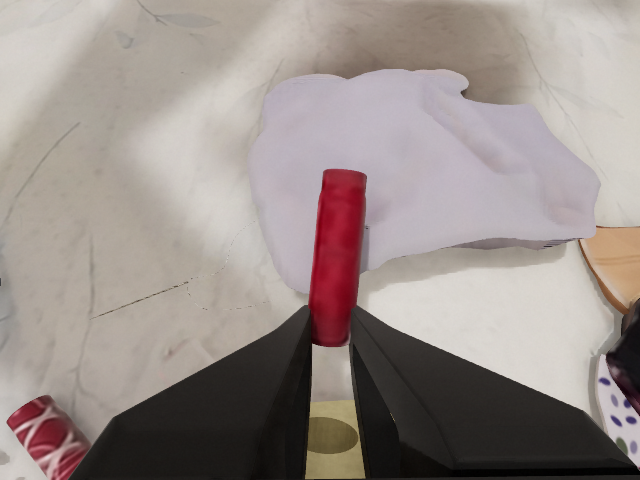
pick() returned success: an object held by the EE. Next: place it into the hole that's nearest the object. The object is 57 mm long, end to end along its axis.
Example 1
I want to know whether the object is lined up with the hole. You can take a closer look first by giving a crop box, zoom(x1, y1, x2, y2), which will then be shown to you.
zoom(150, 130, 500, 480)
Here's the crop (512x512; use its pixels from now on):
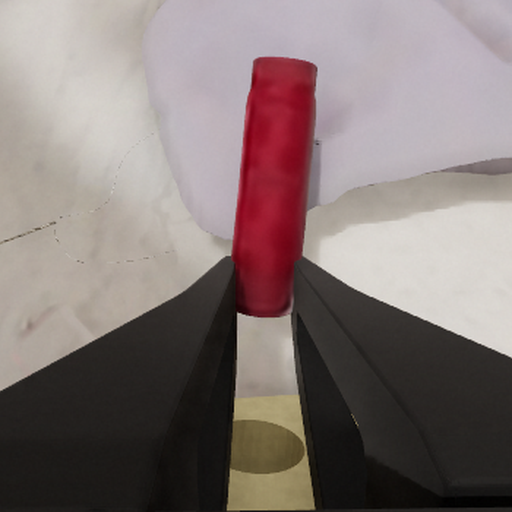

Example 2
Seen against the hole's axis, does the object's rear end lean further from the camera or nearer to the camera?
Nearer

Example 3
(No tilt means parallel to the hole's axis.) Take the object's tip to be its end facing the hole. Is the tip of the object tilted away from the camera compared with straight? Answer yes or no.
yes

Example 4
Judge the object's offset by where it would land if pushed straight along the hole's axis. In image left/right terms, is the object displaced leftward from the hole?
Yes

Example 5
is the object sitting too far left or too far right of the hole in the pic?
too far left

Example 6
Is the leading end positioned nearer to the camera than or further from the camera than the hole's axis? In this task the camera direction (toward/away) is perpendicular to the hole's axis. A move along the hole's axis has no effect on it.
Further

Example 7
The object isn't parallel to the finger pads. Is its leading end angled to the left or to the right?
Left

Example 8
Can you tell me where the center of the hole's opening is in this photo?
x=255, y=444

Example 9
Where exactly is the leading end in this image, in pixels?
x=261, y=308

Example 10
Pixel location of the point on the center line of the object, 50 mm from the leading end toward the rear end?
x=282, y=94

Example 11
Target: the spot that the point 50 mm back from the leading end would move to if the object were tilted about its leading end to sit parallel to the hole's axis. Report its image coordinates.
x=282, y=96

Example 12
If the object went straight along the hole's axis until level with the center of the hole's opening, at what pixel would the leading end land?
x=248, y=438
